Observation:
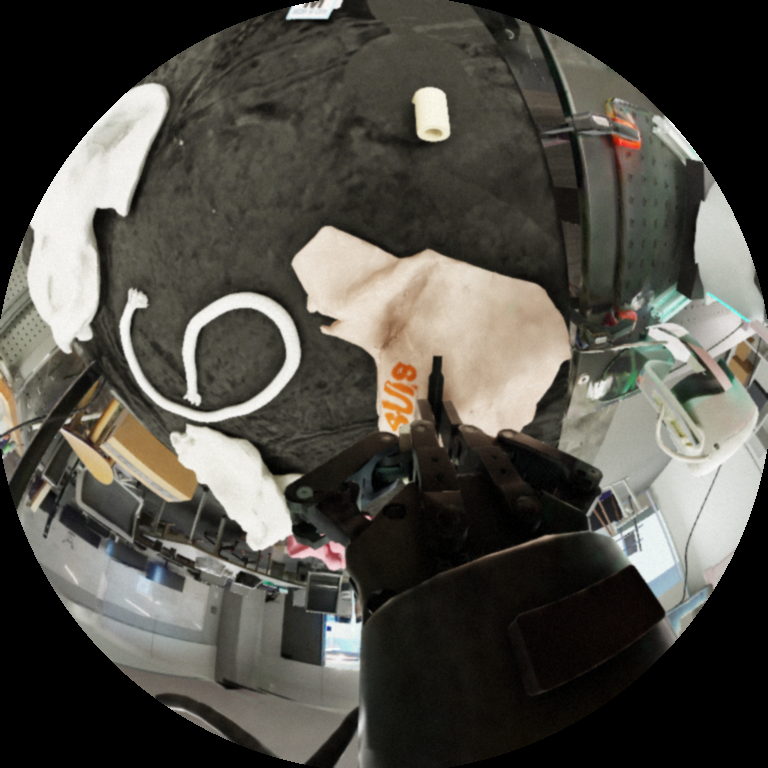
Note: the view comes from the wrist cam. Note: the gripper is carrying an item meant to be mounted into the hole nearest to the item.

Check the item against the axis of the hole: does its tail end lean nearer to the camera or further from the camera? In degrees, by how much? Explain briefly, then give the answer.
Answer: If it were straight, the item would be seen about 102° from end-on
It's seen about 99° from end-on
Its tail end leans 102 - 99 = 3° nearer to the camera, so its leading end points further from the camera
=> Nearer, 3°
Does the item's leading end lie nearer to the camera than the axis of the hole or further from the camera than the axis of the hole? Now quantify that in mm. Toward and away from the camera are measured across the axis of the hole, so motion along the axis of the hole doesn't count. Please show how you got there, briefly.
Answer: Leading end at (437, 355), hole at (433, 133)
Gap along the axis ≈ 140.8 mm
Pushed straight in, it lands at (434, 138)
Its miss has a component of 5.1 px further from the camera
Scale that way ≈ 0.81 px/mm
Offset = 5.1 / 0.81 = 6.3 mm
=> Further, 6.3 mm
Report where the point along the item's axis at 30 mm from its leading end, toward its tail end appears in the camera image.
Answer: (434, 402)
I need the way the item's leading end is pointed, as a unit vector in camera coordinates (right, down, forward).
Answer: [0.01, -0.96, -0.27]
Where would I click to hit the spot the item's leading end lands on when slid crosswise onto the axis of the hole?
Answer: (437, 357)
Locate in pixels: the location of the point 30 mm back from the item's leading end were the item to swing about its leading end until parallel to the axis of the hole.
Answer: (435, 401)
